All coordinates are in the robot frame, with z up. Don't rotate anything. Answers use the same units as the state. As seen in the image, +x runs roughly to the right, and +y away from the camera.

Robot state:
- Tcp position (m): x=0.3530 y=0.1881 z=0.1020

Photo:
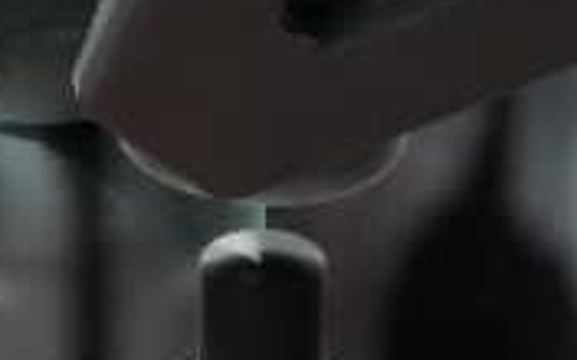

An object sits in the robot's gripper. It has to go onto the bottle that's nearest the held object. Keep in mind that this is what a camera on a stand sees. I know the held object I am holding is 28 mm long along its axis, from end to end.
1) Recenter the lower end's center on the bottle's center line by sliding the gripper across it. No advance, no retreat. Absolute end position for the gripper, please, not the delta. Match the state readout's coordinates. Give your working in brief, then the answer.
Now at x=0.3530 y=0.1881 z=0.1020
Move by x=0.0003 y=0.0003 z=0.0000
x: 0.3530 + 0.0003 = 0.3533
y: 0.1881 + 0.0003 = 0.1884
z: 0.1020 + 0.0000 = 0.1020
Answer: x=0.3533 y=0.1884 z=0.1020
